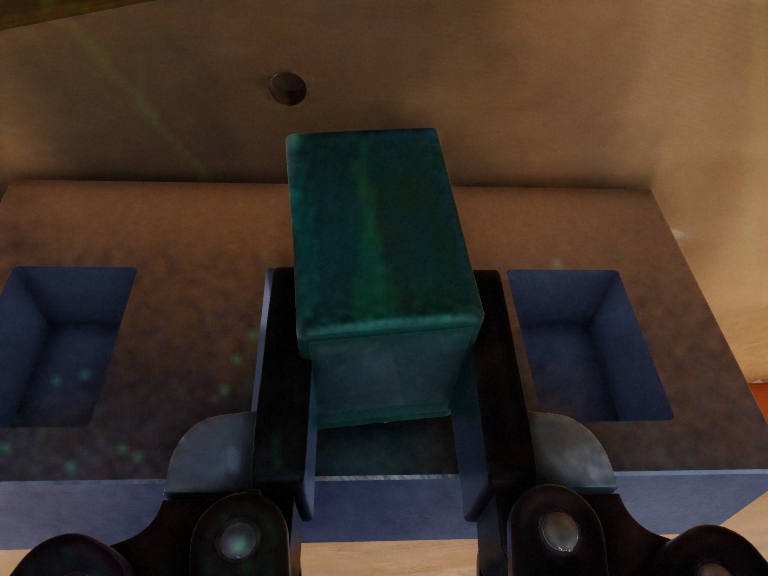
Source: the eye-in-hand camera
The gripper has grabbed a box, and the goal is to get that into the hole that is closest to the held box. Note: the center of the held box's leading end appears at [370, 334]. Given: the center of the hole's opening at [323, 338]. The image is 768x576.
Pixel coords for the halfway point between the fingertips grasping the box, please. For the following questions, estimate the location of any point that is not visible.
[383, 294]

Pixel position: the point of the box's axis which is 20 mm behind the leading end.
[372, 280]

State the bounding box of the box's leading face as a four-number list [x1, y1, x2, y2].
[301, 254, 452, 433]

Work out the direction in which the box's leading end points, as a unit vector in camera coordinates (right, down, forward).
[-0.04, 0.57, 0.82]

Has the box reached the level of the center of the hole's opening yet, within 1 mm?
no

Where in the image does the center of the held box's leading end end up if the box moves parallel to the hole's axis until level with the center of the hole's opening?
[369, 349]

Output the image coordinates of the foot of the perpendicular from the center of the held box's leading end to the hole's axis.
[323, 323]

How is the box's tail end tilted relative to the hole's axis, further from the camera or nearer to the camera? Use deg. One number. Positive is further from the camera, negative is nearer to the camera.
-5.5

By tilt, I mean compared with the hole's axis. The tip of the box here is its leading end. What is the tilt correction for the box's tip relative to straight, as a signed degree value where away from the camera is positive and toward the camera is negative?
-5.5°

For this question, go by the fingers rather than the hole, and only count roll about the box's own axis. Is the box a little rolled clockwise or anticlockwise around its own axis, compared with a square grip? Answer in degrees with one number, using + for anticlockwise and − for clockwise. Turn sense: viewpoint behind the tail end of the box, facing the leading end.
+5.4

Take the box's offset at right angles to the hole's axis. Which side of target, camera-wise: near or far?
Near.

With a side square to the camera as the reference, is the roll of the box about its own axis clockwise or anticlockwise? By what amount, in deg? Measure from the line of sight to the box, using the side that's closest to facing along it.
anticlockwise, 8.6 degrees

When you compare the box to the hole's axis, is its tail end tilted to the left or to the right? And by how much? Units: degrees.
left, 0.9 degrees

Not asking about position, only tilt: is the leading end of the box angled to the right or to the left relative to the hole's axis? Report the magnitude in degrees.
right, 0.9 degrees

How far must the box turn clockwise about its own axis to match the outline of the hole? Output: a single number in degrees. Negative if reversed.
+5.3

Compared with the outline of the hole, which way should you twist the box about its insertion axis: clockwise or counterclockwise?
Twist it clockwise.
